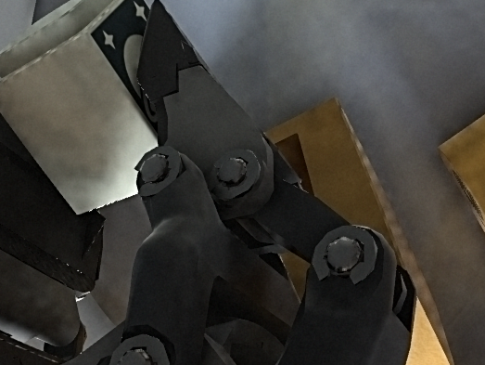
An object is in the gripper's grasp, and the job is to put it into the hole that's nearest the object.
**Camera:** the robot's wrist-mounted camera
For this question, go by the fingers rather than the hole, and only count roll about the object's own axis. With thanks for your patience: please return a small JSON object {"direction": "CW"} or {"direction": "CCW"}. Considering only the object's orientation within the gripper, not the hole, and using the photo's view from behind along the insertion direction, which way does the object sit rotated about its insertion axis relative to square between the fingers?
{"direction": "CW"}
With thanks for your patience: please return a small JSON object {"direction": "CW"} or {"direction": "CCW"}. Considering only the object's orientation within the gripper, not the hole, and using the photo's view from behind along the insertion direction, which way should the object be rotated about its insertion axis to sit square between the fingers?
{"direction": "CCW"}
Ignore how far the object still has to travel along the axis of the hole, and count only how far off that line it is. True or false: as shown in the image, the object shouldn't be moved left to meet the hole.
True
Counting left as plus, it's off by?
16 mm
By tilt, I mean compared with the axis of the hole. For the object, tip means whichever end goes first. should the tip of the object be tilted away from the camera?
yes
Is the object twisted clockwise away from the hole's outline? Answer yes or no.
Yes
